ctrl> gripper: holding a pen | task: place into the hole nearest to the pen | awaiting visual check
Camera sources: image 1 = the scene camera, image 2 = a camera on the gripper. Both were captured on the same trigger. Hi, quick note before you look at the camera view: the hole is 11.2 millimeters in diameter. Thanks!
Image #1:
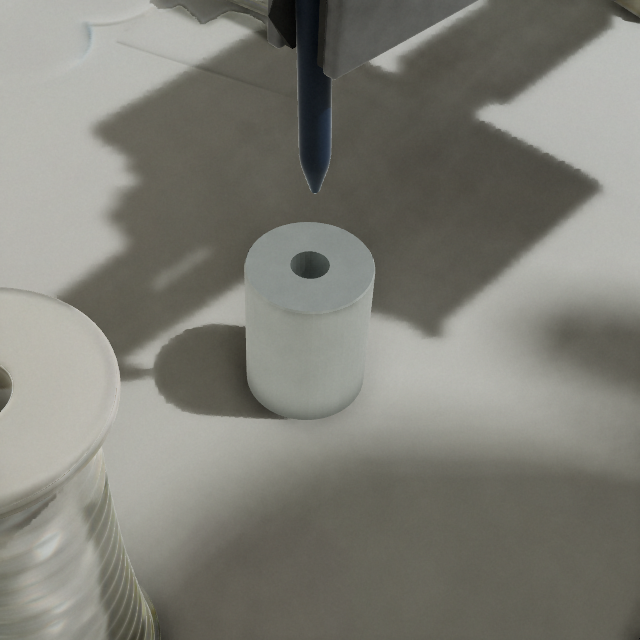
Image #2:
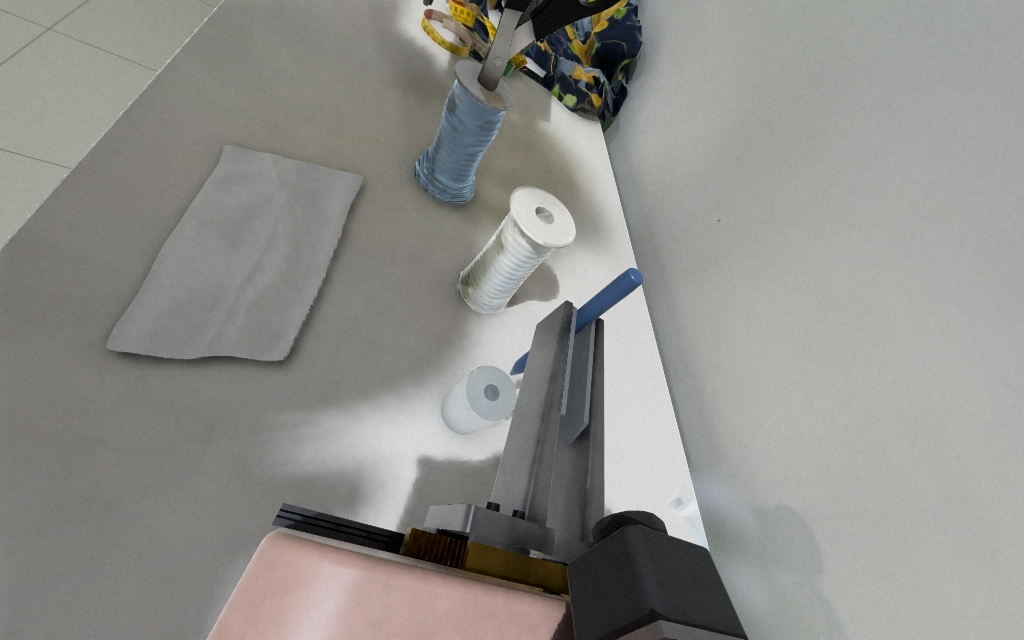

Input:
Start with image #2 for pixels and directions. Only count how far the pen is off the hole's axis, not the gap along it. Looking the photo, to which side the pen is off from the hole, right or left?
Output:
Left

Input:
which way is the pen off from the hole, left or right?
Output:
left

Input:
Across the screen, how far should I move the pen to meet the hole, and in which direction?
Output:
1.9 mm to the right

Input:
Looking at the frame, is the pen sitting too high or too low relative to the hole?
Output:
Too high

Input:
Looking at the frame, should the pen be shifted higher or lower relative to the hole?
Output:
Lower

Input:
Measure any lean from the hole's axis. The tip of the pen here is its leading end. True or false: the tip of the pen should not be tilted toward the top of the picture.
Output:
False

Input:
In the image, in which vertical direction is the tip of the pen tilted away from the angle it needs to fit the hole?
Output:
Down

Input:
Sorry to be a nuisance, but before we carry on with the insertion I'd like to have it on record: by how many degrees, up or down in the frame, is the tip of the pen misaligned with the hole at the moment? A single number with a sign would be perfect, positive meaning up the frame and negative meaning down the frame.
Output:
-4°
